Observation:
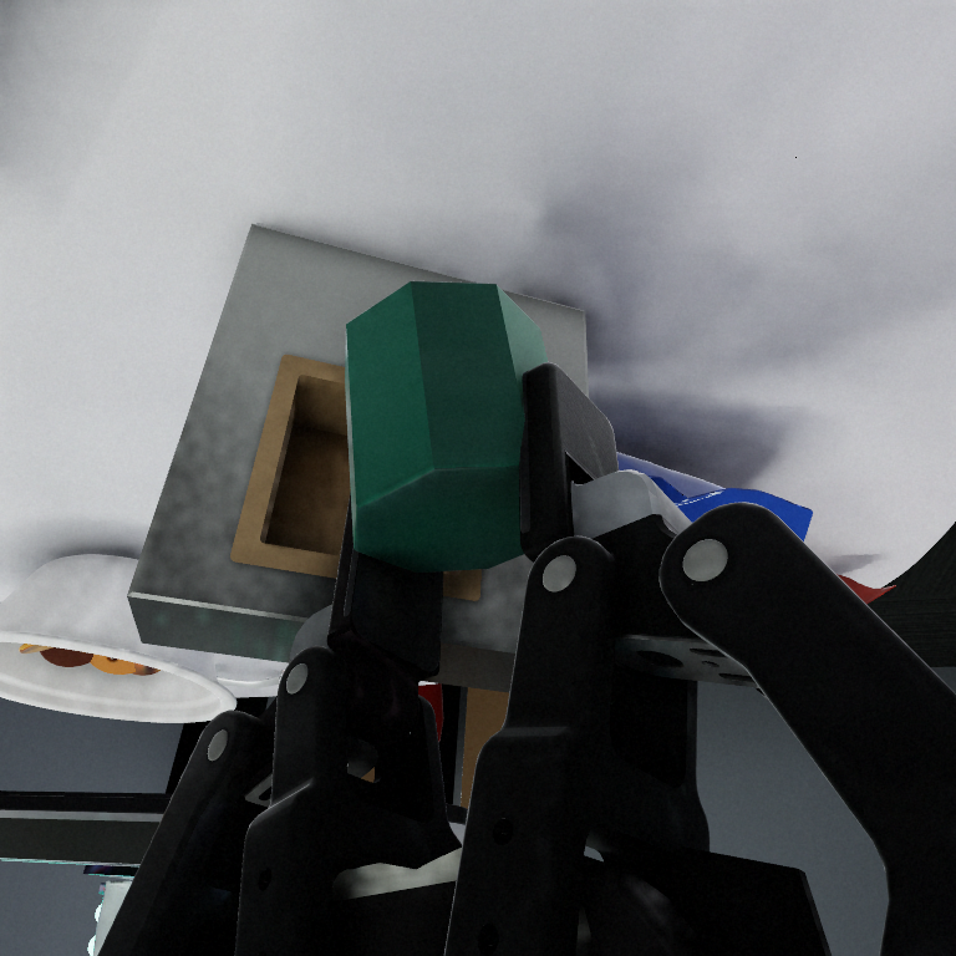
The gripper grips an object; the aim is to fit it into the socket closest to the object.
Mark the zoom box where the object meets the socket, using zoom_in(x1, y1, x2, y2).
zoom_in(140, 270, 690, 820)
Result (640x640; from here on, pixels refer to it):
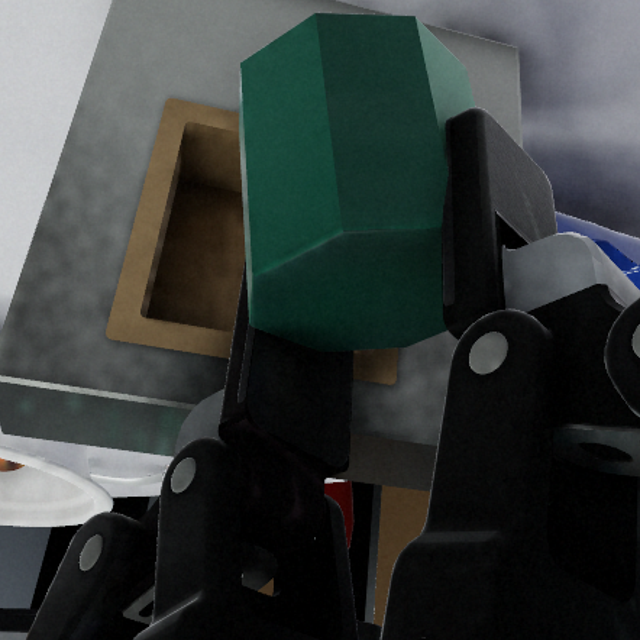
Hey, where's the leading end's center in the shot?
(348, 249)
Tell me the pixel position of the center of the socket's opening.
(275, 233)
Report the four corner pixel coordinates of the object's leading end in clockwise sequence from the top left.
(288, 160), (385, 159), (416, 348), (306, 354)
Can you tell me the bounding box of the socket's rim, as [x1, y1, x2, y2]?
[139, 120, 385, 356]
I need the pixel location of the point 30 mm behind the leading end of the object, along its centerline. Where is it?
(374, 142)
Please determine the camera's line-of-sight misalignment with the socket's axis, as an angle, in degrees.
32 degrees
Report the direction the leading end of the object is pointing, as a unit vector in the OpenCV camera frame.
[-0.17, 0.53, 0.83]
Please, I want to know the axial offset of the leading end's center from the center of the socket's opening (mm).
17 mm
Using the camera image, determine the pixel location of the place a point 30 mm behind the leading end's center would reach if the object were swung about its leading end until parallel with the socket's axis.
(398, 147)
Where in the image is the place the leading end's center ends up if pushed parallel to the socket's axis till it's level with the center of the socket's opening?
(328, 292)
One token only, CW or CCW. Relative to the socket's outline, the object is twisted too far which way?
CCW
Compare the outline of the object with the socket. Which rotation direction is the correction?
Clockwise
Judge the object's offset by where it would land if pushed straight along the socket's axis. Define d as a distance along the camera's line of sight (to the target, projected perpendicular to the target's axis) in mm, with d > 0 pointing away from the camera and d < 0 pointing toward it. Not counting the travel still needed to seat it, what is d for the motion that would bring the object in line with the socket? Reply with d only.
8
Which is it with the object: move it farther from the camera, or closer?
Move it farther from the camera, 8 mm.
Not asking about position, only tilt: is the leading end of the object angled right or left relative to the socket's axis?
right
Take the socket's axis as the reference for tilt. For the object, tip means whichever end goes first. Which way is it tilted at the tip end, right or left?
right
